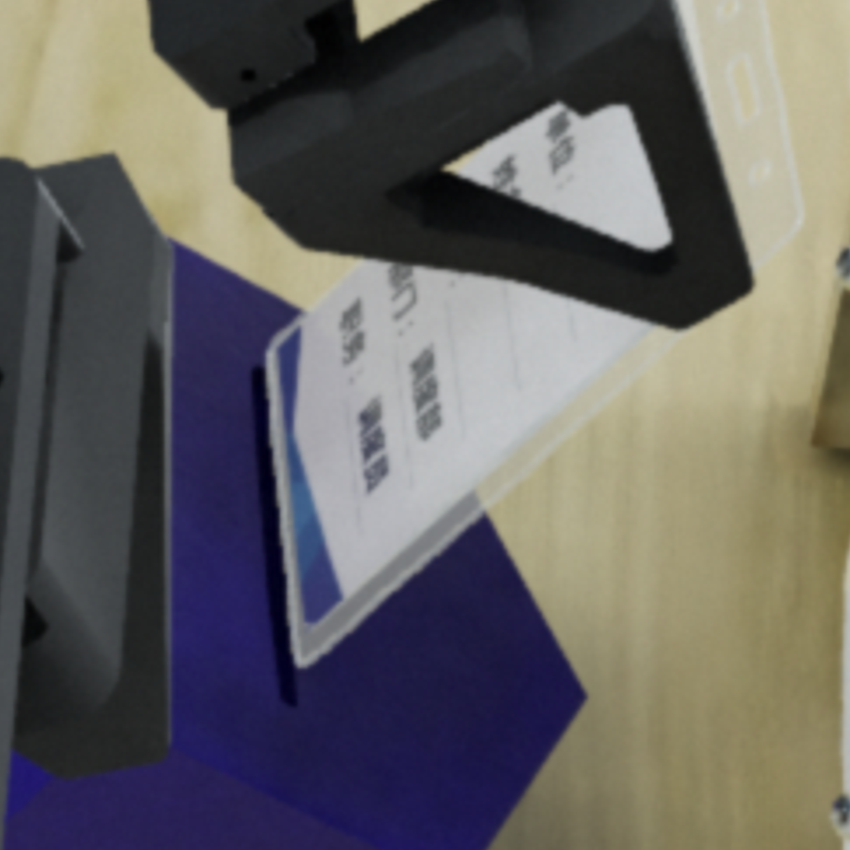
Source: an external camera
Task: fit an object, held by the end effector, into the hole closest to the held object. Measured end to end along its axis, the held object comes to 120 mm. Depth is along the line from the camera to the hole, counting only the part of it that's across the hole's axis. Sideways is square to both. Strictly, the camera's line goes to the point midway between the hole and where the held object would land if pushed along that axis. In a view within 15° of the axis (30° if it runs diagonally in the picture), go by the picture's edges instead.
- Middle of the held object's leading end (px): (278, 507)
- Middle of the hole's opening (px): (272, 529)
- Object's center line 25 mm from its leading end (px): (377, 419)
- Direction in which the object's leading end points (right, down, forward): [-0.67, 0.60, 0.43]
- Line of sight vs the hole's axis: 58°
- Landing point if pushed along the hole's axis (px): (223, 557)
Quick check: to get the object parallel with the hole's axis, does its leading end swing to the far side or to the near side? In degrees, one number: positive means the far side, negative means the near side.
1
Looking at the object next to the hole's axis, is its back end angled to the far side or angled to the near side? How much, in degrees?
1° to the far side
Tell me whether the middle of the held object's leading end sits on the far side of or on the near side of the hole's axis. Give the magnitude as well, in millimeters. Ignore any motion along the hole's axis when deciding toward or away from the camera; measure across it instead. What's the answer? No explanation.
16.8 mm to the near side
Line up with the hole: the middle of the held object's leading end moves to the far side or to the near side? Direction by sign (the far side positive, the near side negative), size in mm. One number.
16.8
